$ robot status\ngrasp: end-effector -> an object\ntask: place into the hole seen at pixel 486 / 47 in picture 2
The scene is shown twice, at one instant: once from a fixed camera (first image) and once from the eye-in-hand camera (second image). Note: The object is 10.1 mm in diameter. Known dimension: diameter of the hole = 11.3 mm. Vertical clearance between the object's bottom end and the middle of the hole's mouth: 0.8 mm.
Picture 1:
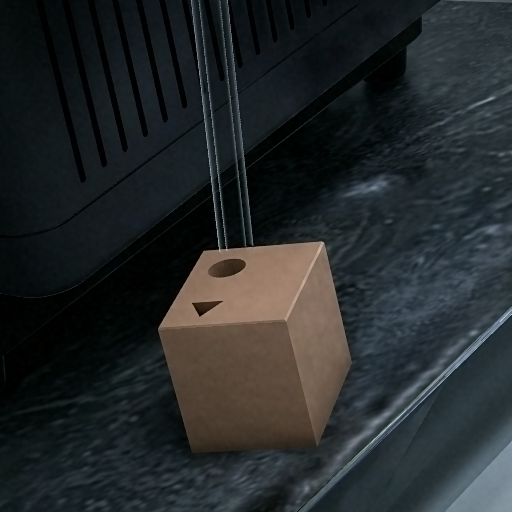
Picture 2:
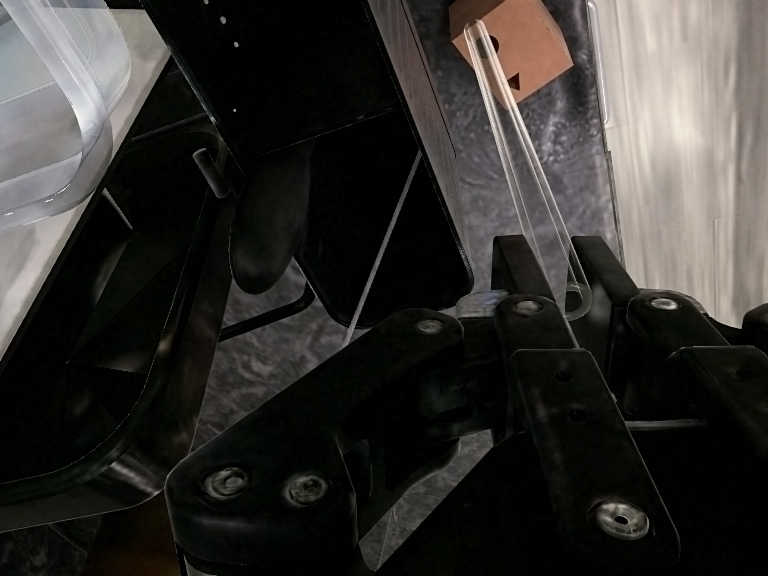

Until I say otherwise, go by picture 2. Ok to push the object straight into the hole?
Not yet. Swing the object's tail end 3° left and 7° to the far side, pivoting on its leading end. Shift the object 4.1 mm right and 9.1 mm to the far side. Then guide it straight in.
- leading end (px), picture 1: (236, 249)
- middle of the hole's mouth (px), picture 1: (226, 268)
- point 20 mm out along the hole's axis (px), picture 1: (211, 206)
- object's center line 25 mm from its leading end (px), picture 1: (227, 169)
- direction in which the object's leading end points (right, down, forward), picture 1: [0.10, 0.92, 0.39]
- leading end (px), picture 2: (474, 30)
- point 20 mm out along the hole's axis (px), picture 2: (489, 66)
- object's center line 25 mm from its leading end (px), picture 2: (480, 47)
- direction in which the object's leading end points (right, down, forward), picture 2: [0.01, -0.58, 0.82]
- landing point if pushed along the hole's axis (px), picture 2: (474, 30)
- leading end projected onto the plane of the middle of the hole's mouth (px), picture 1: (237, 251)
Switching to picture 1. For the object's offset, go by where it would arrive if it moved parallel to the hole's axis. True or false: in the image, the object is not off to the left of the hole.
True
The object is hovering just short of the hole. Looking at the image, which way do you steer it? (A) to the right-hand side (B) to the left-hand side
B
